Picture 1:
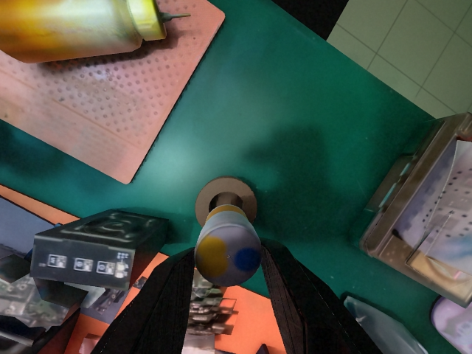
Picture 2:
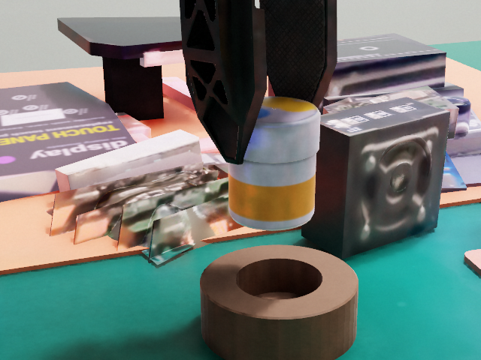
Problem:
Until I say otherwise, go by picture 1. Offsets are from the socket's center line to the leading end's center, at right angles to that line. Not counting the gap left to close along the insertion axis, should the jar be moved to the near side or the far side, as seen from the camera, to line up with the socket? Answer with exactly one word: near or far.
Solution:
near
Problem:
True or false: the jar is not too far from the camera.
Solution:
False
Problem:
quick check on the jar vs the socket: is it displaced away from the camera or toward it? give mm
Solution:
away from the camera, 4 mm
